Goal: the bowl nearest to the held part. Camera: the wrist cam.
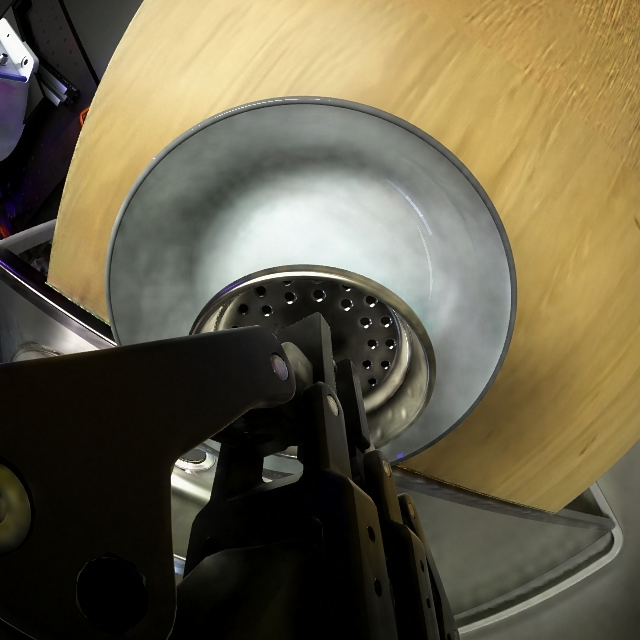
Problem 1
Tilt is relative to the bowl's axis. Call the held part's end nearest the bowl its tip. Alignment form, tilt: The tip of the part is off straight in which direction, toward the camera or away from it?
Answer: The tip is off straight by 4.9° toward the camera.
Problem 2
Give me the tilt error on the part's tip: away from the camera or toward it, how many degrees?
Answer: Toward the camera, 4.9°
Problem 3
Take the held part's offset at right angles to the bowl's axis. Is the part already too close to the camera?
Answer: Yes
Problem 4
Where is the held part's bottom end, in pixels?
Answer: x=312, y=346
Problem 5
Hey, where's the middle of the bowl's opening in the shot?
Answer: x=301, y=341
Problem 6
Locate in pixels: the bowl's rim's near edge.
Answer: x=336, y=104
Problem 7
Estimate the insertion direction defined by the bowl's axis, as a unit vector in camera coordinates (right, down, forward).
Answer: [0.04, -0.45, 0.89]
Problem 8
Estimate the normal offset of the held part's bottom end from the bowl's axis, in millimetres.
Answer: 4.7 mm
